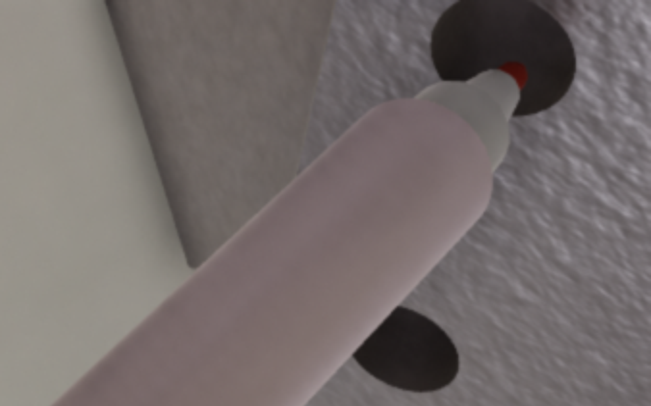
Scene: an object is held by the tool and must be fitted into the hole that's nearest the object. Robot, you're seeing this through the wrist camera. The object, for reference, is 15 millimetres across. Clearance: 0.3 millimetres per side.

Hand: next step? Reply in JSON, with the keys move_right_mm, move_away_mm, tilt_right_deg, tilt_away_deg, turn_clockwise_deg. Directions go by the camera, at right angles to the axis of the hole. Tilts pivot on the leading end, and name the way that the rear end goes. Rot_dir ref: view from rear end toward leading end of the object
{"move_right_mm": -2.3, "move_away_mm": 2.5, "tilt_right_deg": 8, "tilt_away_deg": 8, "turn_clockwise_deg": 0}
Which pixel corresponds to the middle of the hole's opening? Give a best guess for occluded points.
x=501, y=56
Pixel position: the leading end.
x=520, y=67
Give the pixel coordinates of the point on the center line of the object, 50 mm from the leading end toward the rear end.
x=282, y=304
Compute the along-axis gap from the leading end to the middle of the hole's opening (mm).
3.1 mm
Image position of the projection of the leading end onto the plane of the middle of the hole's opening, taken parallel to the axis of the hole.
x=531, y=50
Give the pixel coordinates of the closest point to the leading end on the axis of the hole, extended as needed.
x=490, y=73
